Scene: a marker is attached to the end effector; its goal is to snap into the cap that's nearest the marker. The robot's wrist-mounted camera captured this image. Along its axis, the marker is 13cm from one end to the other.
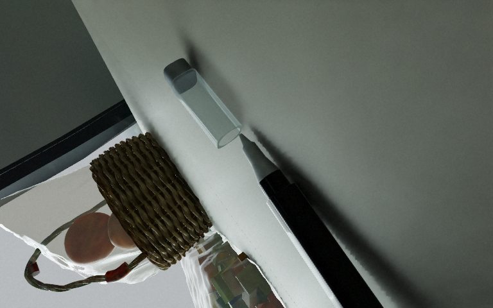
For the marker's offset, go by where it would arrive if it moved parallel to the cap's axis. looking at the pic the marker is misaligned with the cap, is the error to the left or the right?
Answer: to the right
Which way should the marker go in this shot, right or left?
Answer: It should go left.
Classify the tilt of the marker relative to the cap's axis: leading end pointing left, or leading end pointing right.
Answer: Right
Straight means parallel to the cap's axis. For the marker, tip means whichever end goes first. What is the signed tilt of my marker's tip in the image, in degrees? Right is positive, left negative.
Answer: 5°
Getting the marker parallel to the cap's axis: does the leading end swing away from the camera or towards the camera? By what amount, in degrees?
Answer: Towards, 2°
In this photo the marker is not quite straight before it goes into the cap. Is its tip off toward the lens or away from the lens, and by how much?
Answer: Away from the lens, 2°
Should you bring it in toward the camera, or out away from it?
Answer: Out away from it
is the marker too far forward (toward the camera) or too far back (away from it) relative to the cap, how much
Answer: too far forward, 1.7 mm
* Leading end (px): [239, 133]
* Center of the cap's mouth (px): [229, 137]
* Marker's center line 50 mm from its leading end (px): [333, 270]
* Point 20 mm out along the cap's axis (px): [266, 183]
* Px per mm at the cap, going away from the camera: 0.9
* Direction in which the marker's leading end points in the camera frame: [-0.54, -0.80, 0.27]
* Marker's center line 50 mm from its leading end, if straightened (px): [344, 260]
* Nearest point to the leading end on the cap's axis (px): [232, 141]
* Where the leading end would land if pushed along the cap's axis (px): [236, 129]
